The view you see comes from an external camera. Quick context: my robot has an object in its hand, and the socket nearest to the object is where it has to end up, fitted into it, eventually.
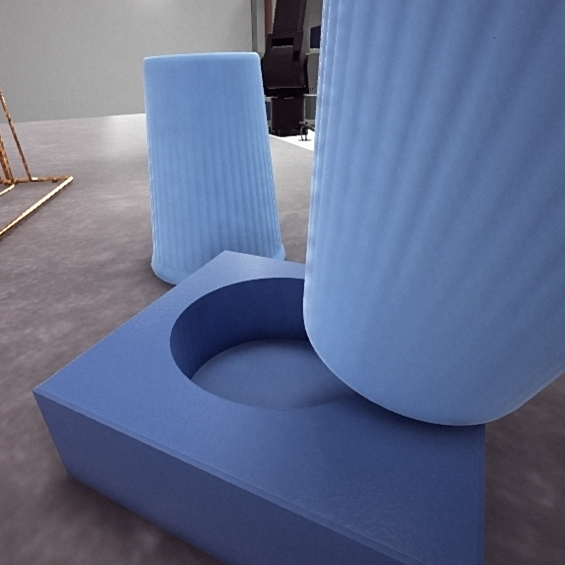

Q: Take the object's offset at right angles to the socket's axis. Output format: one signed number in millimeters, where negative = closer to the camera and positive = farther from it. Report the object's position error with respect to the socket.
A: -4.3

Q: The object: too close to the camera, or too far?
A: Too close

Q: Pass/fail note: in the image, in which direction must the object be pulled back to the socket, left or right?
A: Left

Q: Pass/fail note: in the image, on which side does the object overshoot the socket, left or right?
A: Right

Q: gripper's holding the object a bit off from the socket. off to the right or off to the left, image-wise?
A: to the right

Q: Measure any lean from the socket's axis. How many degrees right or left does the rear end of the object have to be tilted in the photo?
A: 9° left.

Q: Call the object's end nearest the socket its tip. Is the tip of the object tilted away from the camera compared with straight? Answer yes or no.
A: yes
